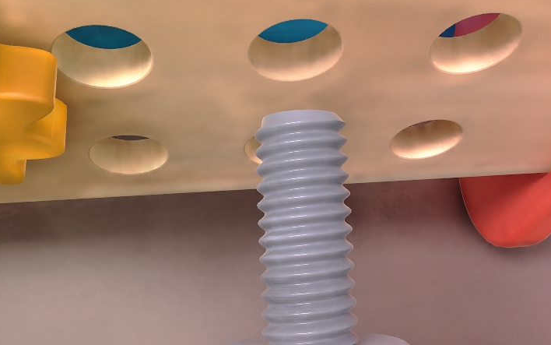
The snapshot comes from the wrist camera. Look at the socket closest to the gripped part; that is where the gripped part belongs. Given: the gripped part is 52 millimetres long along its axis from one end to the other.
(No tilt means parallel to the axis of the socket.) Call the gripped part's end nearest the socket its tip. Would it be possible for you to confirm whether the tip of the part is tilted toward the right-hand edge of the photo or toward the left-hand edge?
It is tilted toward the right-hand edge.

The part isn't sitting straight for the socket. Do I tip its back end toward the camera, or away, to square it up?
Toward
